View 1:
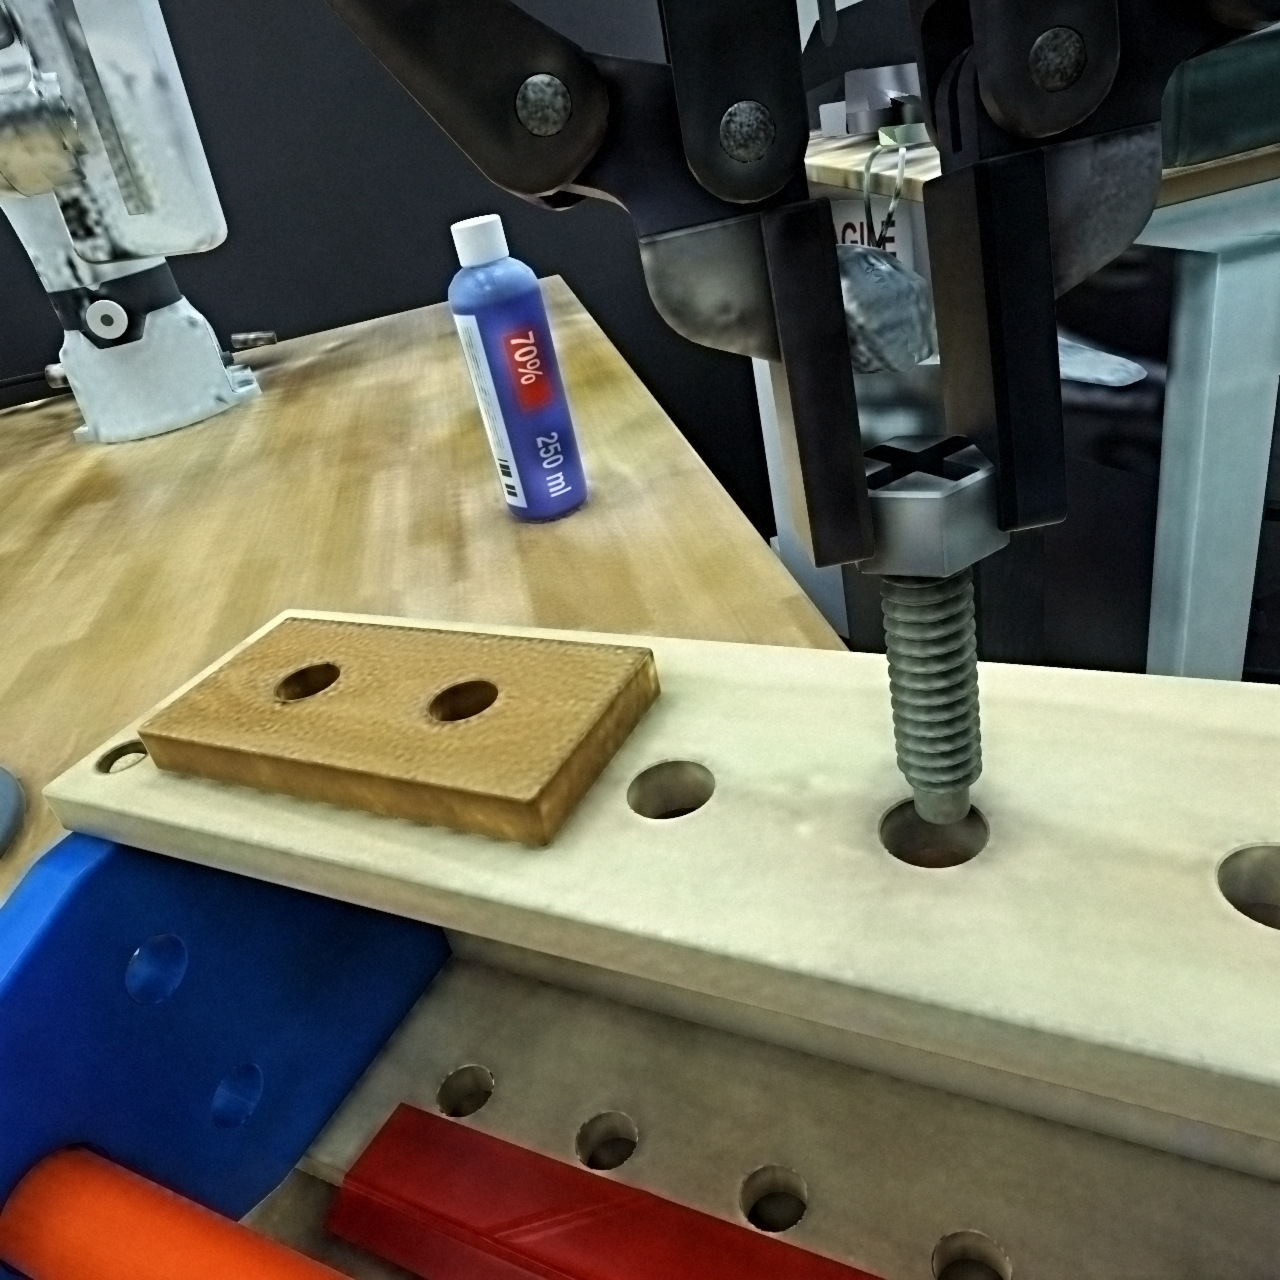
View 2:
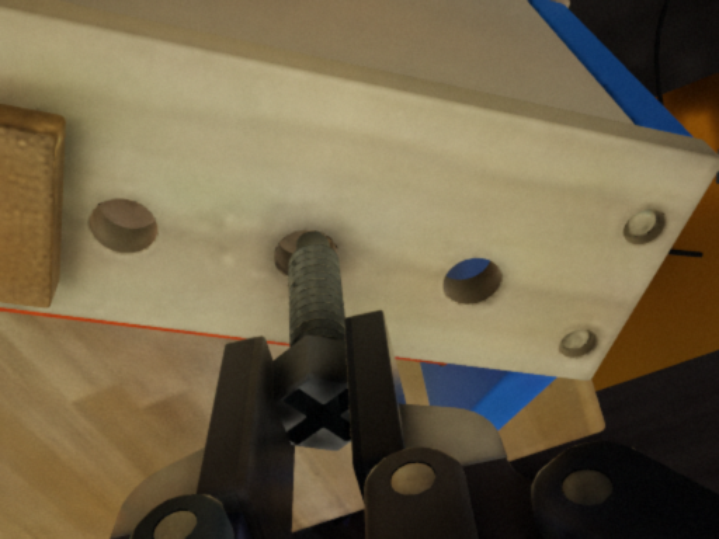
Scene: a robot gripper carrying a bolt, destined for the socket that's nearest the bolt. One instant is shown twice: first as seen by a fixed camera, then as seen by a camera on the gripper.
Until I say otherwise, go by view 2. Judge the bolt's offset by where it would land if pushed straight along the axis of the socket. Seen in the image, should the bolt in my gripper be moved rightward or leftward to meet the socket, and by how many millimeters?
Leftward, 1.6 mm
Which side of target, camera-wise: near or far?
Near.
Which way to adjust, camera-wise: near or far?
Far.
